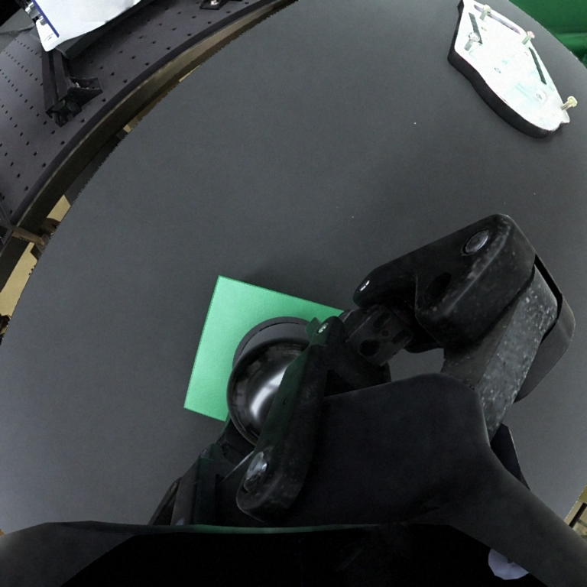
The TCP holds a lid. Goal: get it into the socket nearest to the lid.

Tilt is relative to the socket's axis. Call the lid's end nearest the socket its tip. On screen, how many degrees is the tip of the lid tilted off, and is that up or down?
8°, up
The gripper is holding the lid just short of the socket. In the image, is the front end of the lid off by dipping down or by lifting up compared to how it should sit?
up
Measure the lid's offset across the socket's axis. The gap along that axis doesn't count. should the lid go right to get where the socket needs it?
no
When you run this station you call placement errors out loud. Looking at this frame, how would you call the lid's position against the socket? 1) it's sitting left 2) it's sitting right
2
